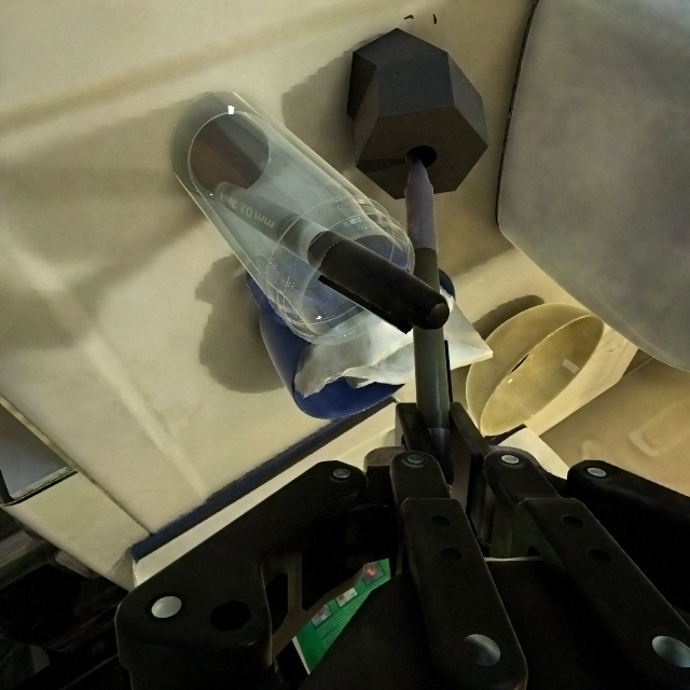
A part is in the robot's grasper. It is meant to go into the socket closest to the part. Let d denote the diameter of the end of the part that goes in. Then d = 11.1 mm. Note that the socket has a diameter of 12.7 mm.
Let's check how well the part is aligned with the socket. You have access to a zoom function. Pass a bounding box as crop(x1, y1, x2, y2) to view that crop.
crop(360, 110, 480, 230)
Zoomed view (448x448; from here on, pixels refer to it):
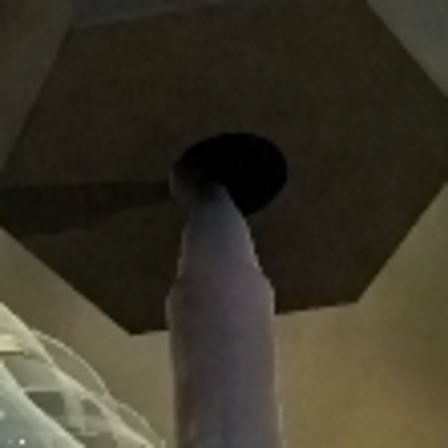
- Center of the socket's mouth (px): (228,177)
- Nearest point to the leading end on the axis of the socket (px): (229,190)

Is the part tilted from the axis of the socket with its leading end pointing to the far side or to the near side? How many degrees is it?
Far side, 3°

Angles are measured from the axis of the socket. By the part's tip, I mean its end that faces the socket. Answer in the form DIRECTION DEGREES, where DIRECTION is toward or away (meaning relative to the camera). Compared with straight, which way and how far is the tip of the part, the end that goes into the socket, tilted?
away 3
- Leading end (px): (212,191)
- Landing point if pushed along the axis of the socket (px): (211,179)
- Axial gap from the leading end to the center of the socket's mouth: 1.8 mm
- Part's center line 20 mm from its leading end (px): (221,329)
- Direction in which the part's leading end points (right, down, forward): [0.02, -0.89, 0.46]
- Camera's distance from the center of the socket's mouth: 22.5 cm
